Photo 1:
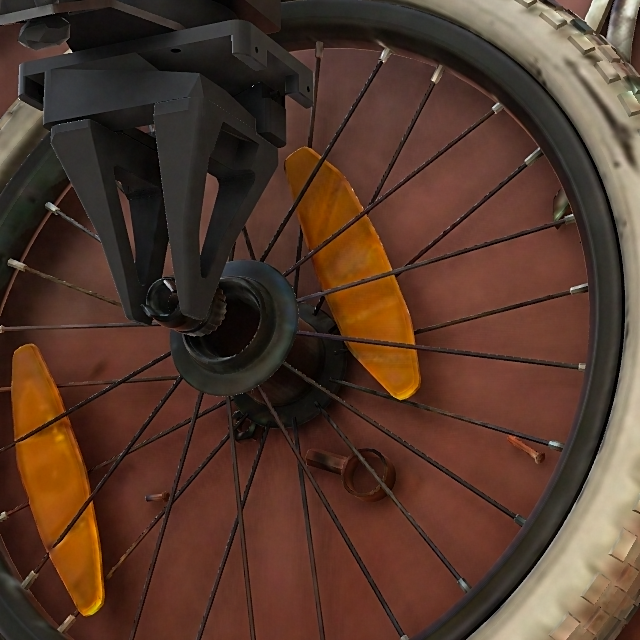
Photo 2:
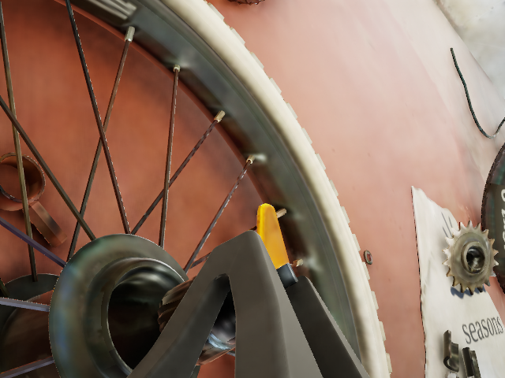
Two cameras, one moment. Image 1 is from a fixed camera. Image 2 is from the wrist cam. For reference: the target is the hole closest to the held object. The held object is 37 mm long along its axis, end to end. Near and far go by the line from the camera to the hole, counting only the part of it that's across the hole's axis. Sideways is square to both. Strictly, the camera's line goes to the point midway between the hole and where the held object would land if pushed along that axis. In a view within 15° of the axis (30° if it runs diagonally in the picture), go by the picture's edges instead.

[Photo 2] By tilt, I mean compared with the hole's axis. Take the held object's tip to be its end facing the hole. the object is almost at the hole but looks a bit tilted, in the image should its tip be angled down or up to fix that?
its tip should be angled up.
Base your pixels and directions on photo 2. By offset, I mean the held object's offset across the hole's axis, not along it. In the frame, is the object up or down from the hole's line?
It's down from the line in the frame.
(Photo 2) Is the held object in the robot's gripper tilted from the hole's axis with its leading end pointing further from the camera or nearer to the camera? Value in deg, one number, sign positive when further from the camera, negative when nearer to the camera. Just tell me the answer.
-9
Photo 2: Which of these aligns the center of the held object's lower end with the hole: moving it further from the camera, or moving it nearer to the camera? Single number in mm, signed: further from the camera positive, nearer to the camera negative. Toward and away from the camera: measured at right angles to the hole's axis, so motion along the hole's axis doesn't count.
-2.0
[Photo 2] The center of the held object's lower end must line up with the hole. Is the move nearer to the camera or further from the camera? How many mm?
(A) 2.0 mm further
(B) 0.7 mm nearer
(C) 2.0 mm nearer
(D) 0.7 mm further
C
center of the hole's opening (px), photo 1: [222, 319]
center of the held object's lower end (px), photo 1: [203, 307]
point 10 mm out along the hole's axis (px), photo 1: [210, 311]
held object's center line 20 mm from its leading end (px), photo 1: [178, 302]
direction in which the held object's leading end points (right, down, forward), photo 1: [0.41, 0.09, 0.91]
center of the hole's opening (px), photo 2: [156, 319]
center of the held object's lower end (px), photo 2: [182, 329]
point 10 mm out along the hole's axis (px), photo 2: [178, 312]
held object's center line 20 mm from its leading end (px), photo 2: [234, 300]
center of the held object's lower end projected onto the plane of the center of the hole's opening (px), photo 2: [164, 334]
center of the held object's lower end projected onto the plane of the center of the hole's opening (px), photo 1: [212, 314]
